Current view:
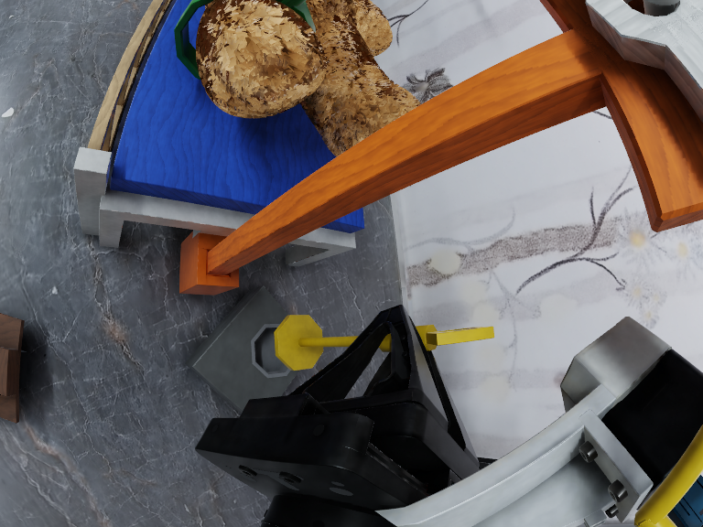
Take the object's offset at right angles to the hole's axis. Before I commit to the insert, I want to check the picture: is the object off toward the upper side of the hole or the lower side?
It's off toward the upper side in the picture.
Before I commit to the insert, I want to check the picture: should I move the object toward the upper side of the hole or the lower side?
Move it toward the lower side in the picture.
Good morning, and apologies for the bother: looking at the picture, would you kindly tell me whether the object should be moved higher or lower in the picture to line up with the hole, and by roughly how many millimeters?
Lower, by 7 mm
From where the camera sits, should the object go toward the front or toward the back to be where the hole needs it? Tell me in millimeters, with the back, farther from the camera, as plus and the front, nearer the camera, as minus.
+12 mm
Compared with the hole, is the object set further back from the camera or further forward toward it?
Further forward
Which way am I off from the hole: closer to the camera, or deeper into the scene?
Closer to the camera.
